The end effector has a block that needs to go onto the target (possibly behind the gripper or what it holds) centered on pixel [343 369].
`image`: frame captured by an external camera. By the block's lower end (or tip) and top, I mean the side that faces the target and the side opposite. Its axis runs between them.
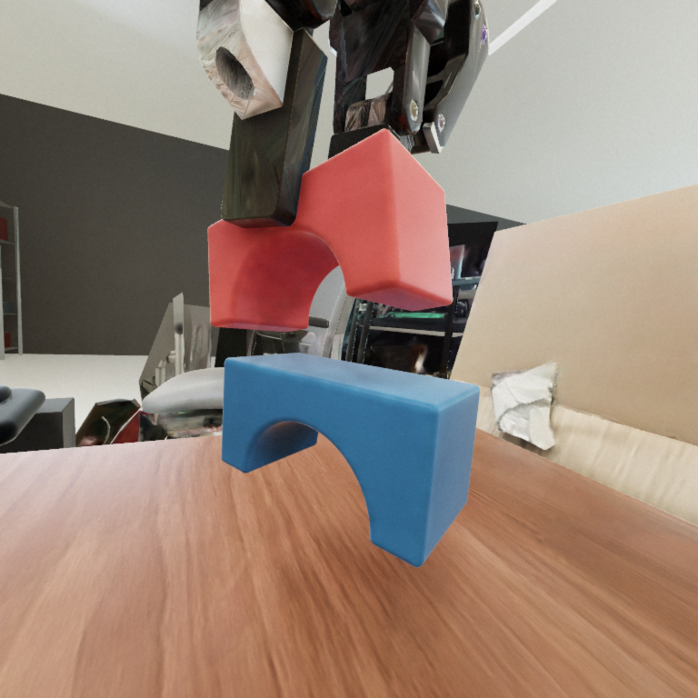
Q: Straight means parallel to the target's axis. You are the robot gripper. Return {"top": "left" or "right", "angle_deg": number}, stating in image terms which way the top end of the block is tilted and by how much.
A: {"top": "left", "angle_deg": 7}

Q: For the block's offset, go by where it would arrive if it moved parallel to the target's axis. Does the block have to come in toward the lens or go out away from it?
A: in

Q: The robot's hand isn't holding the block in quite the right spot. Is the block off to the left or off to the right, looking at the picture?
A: It's off to the left.

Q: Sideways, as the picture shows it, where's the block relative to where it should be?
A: Too far left

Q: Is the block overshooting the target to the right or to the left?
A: left

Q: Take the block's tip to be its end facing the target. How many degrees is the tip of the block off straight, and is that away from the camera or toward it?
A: 10°, toward the camera

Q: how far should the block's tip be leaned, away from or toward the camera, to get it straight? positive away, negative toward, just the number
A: +10°

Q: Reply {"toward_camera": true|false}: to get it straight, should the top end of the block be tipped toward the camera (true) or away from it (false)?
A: {"toward_camera": true}
